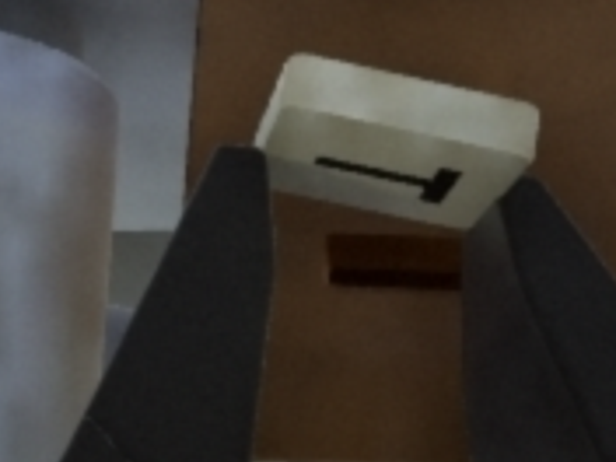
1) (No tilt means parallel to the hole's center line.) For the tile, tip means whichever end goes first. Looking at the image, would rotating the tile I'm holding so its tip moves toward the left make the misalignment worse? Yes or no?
Yes
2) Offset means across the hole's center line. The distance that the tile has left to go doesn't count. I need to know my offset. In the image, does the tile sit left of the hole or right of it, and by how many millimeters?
Left of it, 5.7 mm
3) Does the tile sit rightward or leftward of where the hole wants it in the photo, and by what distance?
Leftward, 5.7 mm
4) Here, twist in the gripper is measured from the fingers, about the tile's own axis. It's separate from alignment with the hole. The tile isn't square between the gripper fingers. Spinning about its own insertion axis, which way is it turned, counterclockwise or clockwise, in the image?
clockwise
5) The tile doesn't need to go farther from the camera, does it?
Yes, it does.
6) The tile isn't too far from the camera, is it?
No, it isn't.
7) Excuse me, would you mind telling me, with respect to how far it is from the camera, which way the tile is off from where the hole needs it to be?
Too near the camera
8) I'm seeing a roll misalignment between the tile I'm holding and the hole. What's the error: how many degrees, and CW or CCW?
6° CW
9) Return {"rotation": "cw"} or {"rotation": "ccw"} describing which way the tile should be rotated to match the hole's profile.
{"rotation": "ccw"}
